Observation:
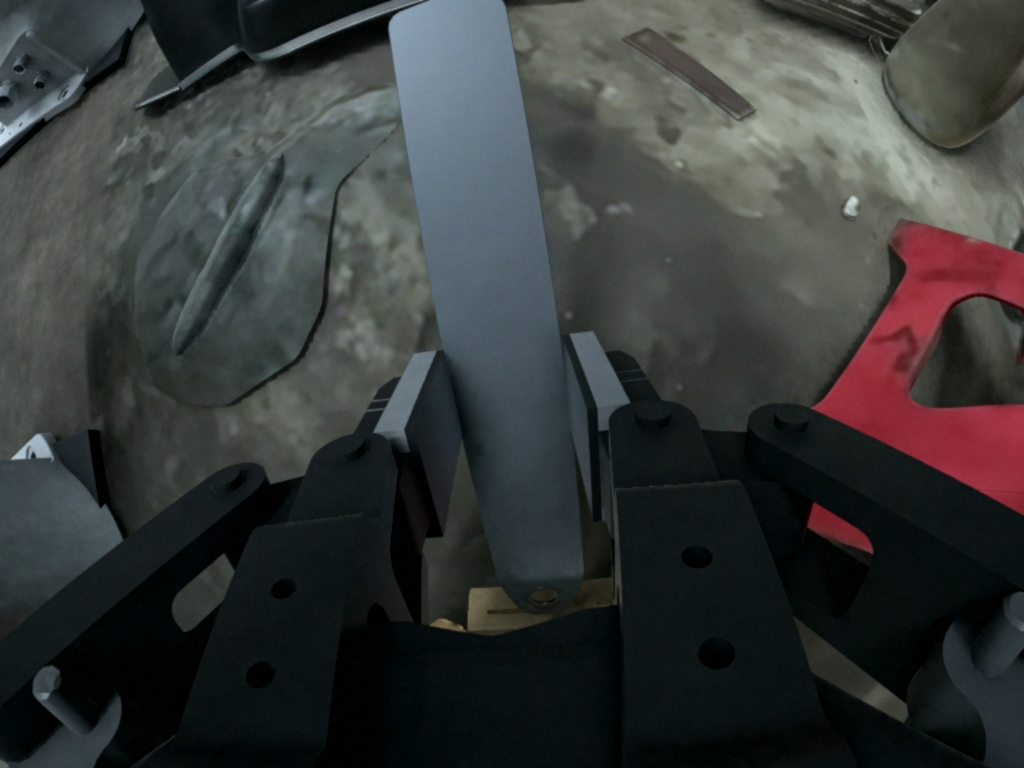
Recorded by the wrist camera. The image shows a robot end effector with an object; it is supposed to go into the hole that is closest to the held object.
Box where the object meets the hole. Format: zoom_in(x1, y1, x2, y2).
zoom_in(400, 440, 650, 690)
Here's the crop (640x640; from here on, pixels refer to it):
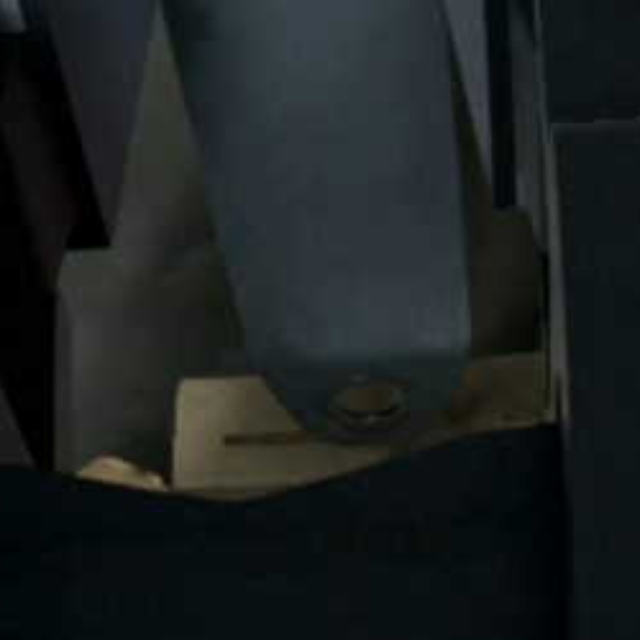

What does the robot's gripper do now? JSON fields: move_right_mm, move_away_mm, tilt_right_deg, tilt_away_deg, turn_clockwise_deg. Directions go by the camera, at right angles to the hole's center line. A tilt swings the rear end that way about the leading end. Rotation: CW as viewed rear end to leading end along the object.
{"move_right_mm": -8.9, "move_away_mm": 2.9, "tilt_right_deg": 3, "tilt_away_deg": 0, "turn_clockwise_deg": 0}

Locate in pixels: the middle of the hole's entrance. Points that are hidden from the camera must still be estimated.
(308, 437)

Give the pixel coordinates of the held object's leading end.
(377, 443)

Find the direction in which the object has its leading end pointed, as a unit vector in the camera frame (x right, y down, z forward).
[0.14, 0.87, 0.48]

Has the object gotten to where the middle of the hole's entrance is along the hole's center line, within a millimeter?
yes

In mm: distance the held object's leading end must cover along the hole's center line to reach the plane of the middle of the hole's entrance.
0.8 mm

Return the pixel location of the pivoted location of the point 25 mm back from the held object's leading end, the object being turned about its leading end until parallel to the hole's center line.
(368, 325)

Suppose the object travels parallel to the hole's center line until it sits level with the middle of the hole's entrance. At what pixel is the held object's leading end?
(377, 447)
